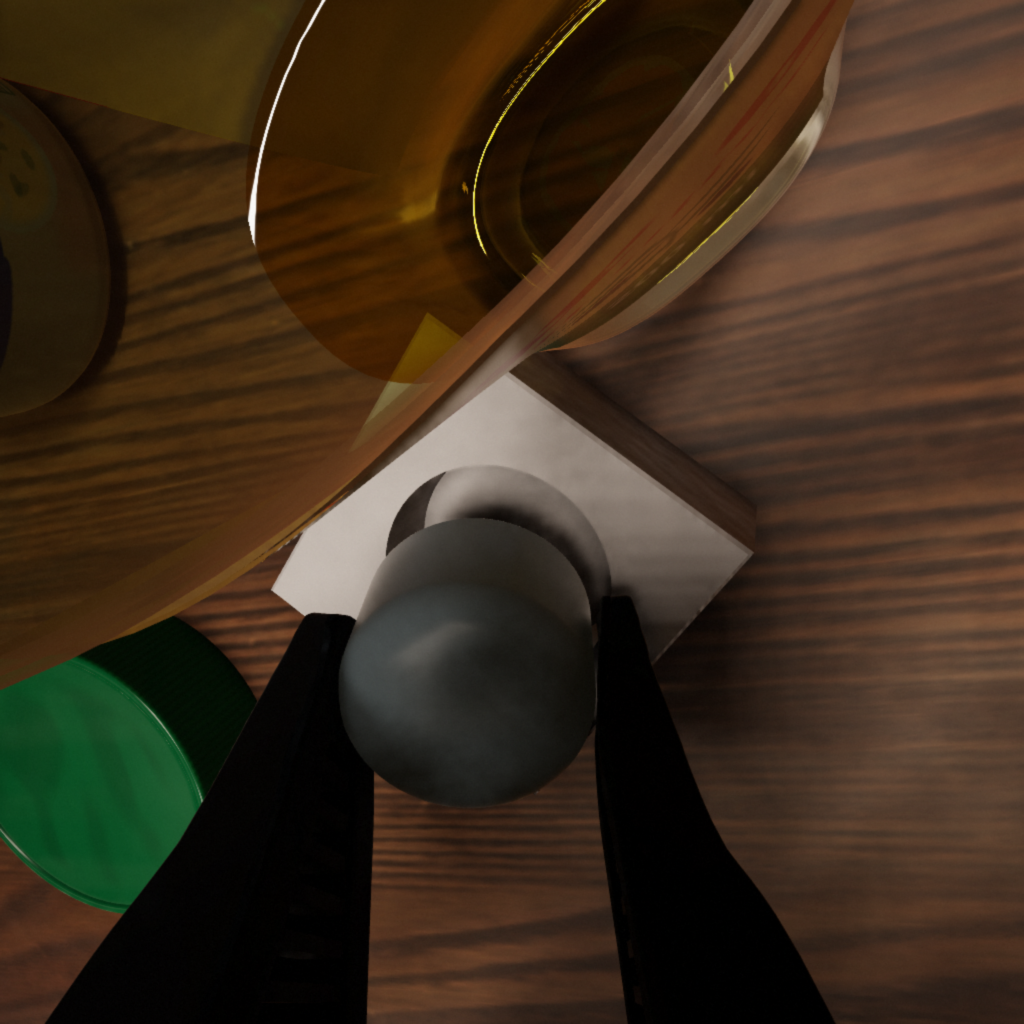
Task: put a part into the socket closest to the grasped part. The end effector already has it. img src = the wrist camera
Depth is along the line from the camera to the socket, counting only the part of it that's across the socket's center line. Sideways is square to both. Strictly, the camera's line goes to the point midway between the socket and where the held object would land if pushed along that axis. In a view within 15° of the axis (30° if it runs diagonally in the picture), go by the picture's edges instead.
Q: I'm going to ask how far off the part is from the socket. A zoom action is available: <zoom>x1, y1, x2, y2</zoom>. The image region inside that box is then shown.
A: <zoom>250, 480, 700, 930</zoom>
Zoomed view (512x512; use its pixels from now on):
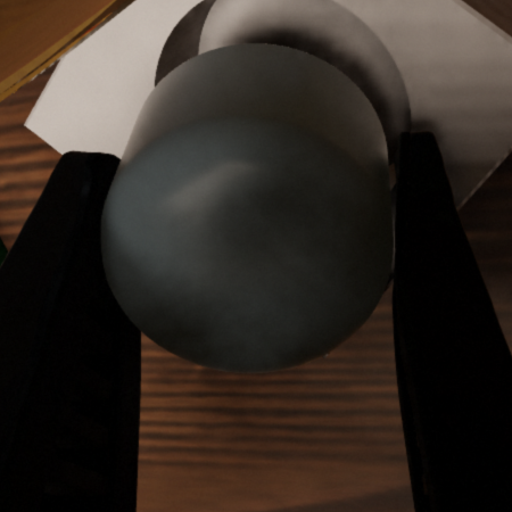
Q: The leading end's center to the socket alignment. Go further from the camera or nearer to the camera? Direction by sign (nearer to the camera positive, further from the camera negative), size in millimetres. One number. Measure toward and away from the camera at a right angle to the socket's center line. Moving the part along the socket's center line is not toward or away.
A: 3.9
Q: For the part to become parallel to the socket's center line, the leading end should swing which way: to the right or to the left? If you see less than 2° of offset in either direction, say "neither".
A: Right
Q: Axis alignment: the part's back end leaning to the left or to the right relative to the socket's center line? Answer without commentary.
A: Right
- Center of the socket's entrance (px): (277, 114)
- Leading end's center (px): (259, 160)
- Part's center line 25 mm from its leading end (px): (241, 278)
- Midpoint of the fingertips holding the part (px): (251, 166)
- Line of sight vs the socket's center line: 29°
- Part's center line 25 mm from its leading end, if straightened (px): (180, 259)
